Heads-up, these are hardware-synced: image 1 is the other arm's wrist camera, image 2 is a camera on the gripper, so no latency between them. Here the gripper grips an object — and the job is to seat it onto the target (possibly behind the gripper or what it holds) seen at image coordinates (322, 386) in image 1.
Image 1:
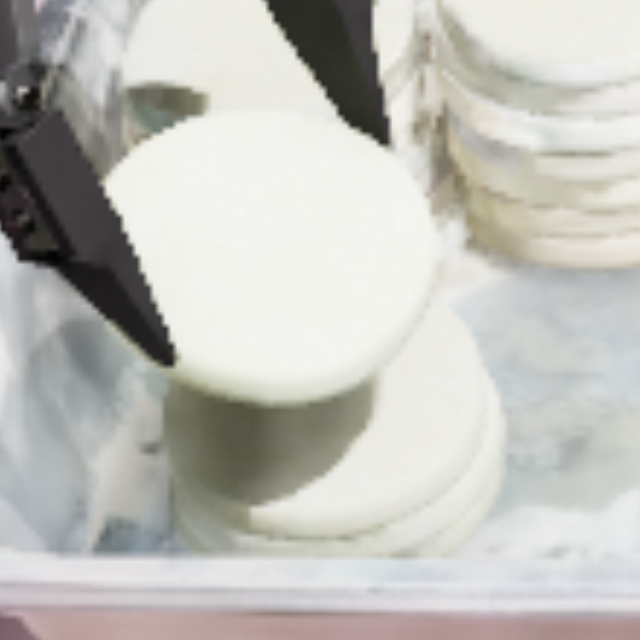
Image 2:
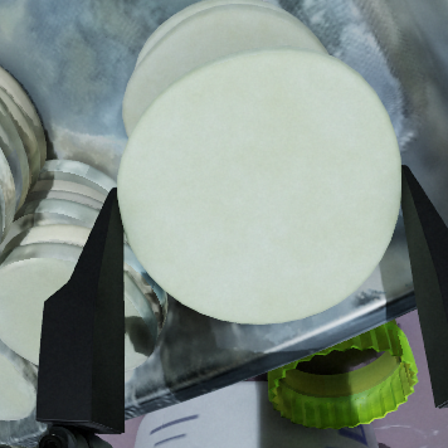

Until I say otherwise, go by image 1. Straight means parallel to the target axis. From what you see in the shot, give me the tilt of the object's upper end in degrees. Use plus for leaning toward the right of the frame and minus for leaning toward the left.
9°
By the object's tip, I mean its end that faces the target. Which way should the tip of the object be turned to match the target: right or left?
Right
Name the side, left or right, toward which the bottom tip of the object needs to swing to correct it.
right
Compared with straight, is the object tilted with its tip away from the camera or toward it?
It's tilted with its tip away from the camera.
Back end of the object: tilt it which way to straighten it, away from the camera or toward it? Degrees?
Away from the camera, 10°
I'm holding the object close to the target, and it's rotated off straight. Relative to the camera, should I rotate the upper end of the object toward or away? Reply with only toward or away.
away
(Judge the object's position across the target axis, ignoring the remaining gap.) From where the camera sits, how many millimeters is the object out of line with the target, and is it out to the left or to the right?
7.5 mm, to the left
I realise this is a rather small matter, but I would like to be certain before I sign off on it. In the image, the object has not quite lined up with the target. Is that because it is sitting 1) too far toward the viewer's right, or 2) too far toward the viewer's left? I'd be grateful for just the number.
2
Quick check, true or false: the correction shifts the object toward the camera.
False
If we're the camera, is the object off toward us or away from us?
toward us
